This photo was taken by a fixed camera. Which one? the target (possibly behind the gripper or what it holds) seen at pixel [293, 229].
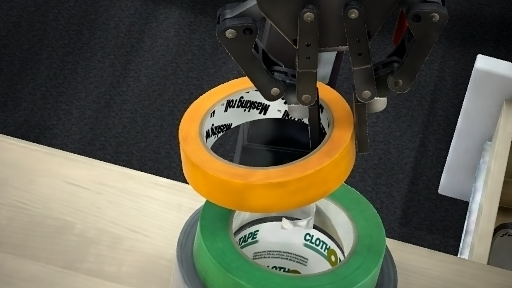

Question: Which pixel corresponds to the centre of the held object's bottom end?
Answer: (268, 156)
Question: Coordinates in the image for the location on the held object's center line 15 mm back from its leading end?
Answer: (267, 137)
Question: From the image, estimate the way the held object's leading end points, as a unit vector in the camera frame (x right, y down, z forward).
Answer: [0.08, 0.78, 0.62]
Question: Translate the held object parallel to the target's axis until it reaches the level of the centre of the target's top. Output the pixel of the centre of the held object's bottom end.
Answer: (260, 197)
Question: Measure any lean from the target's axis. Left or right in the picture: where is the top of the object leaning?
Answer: Left
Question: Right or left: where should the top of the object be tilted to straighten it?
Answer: right
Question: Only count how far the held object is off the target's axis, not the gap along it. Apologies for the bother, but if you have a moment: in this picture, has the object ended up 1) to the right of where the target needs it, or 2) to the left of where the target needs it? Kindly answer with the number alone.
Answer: 2
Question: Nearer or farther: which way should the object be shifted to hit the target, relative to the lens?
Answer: Nearer
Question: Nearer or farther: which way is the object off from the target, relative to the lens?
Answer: Farther
